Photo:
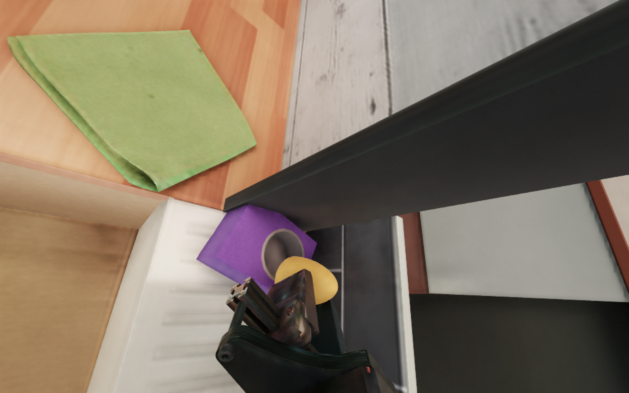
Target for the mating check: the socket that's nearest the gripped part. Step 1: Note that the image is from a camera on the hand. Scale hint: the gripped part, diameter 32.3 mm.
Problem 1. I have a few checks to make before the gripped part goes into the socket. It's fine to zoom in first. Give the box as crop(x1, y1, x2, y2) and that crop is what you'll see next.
crop(220, 230, 370, 380)
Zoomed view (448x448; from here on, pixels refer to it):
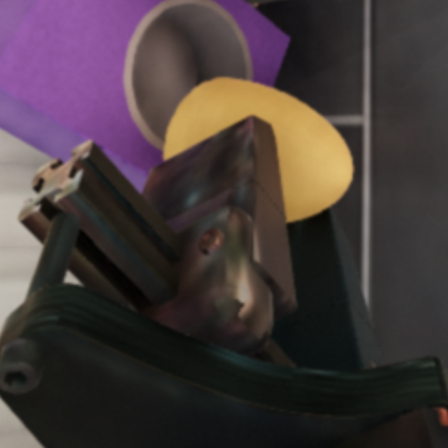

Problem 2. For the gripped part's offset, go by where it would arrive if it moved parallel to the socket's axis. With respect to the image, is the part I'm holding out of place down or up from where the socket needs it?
down

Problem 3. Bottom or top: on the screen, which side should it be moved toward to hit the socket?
top

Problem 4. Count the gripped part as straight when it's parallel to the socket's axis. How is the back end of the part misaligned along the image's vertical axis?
Tilted down

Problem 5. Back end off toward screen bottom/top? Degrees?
Toward screen bottom, 6°

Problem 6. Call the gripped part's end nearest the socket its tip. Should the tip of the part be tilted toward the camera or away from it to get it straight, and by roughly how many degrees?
Toward the camera, 2°

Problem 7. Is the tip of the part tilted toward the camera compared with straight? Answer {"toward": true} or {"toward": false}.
{"toward": false}

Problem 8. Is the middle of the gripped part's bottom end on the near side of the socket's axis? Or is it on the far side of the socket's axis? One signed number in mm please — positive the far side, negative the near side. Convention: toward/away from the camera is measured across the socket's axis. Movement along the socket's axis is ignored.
6

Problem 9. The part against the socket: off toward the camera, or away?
away

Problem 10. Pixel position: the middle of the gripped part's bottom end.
(219,145)

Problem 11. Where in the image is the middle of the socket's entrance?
(193,74)

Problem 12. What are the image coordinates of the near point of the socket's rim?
(131,73)

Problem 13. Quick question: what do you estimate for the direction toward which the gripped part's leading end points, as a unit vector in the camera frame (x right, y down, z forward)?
[-0.66, 0.13, 0.74]

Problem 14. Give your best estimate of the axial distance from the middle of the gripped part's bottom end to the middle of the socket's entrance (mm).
3

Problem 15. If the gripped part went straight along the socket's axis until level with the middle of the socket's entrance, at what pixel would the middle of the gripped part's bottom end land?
(210,145)
